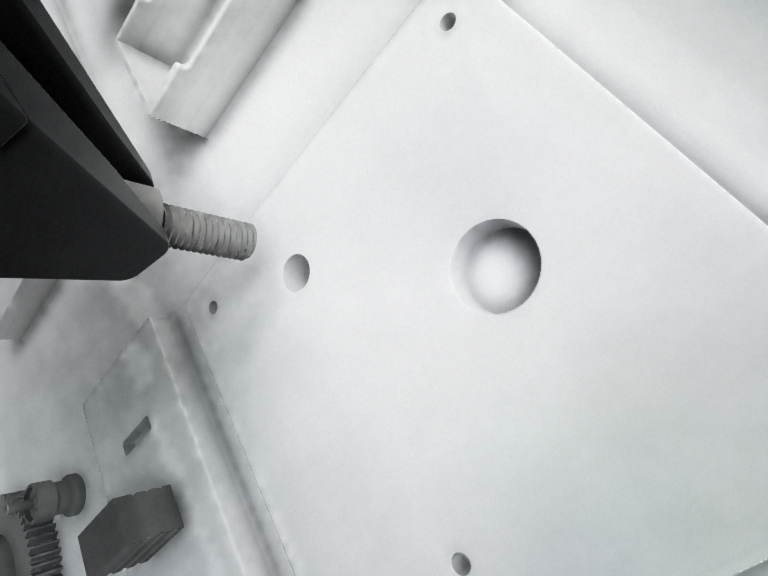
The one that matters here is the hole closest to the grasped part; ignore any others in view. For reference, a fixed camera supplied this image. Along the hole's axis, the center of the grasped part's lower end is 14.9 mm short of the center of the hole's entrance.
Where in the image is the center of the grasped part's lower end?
(246, 242)

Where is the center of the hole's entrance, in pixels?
(295, 272)

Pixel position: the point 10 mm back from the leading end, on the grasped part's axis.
(202, 233)

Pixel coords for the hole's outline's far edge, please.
(282, 270)

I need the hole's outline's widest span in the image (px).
37

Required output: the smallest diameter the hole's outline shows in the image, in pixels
26

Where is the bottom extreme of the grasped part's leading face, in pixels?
(243, 261)

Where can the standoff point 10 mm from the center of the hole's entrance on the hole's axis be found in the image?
(262, 267)

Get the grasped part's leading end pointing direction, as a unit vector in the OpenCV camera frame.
[0.69, 0.11, 0.72]

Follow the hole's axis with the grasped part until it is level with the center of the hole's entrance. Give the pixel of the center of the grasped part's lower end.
(296, 252)

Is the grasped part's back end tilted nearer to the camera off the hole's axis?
no

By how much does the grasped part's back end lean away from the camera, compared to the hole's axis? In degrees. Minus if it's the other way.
+8.5
